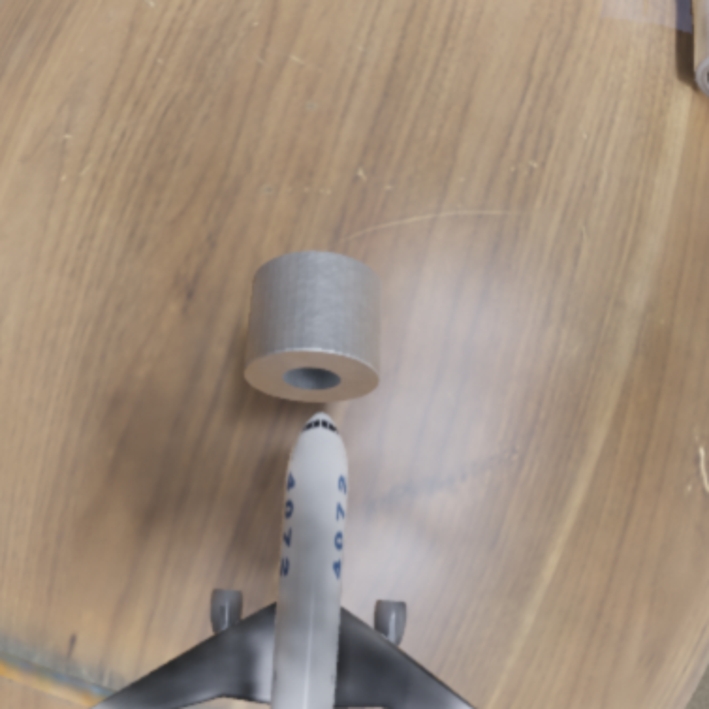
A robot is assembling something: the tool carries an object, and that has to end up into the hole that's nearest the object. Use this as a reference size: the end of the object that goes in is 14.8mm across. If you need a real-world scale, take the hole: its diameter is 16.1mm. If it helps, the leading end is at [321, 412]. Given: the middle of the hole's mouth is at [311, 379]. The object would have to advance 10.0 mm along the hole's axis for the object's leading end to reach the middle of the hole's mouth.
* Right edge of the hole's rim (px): [340, 380]
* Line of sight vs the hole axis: 67°
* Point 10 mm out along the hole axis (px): [309, 412]
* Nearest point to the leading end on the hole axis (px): [309, 412]
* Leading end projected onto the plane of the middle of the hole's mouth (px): [323, 378]

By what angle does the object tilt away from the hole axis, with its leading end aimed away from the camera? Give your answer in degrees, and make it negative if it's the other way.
0

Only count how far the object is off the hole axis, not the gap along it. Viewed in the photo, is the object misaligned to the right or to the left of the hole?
Right
